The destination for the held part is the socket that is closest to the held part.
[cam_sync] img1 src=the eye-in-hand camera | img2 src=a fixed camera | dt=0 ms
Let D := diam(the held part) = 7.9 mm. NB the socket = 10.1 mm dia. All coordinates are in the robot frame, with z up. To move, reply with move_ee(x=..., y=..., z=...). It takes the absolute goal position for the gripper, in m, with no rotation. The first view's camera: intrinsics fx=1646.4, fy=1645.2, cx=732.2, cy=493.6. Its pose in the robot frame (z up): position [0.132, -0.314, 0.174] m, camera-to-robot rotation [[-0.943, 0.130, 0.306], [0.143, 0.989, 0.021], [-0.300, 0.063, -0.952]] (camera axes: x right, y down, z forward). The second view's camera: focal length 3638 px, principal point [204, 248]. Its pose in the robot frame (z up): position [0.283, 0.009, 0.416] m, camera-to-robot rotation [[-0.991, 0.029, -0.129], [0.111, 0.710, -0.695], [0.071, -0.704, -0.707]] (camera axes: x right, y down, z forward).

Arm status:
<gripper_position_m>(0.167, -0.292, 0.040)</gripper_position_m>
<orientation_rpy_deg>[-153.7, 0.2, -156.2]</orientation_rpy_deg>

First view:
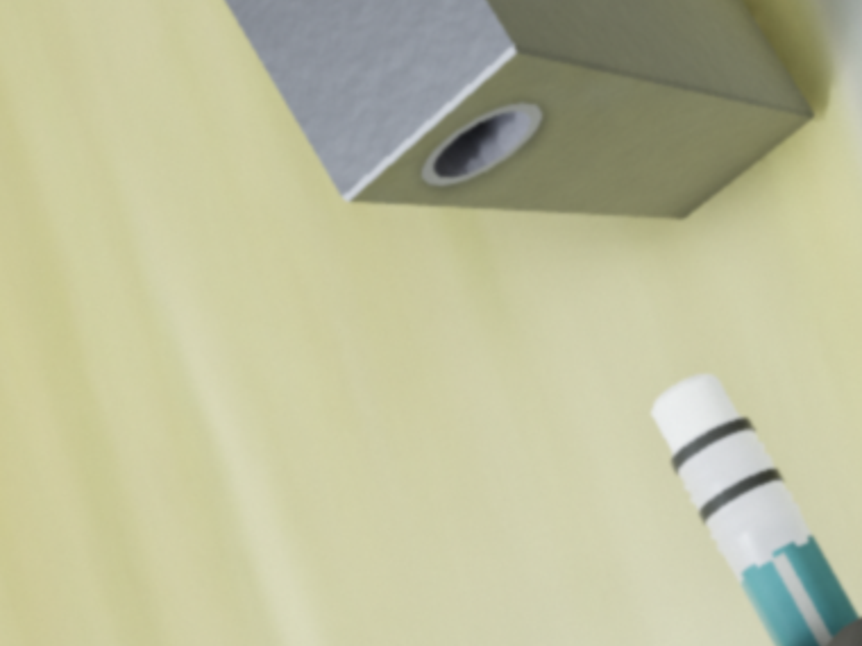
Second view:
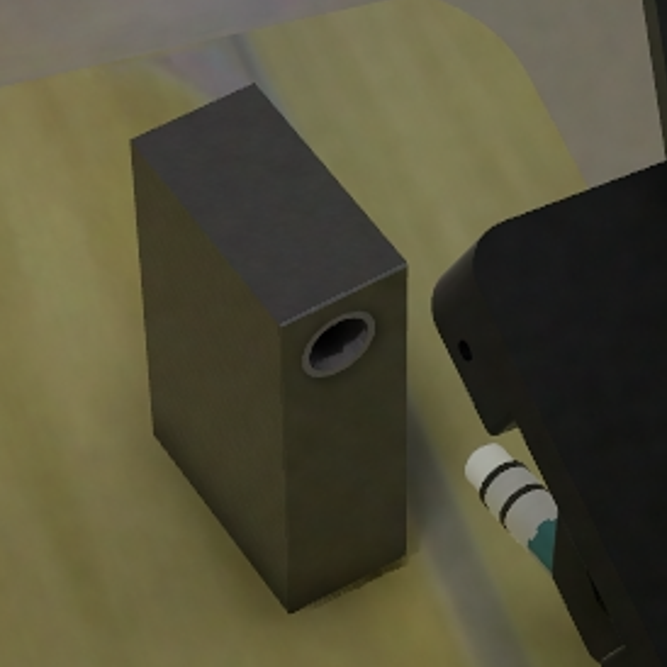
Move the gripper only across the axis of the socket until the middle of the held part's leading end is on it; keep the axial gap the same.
move_ee(x=0.171, y=-0.290, z=0.037)
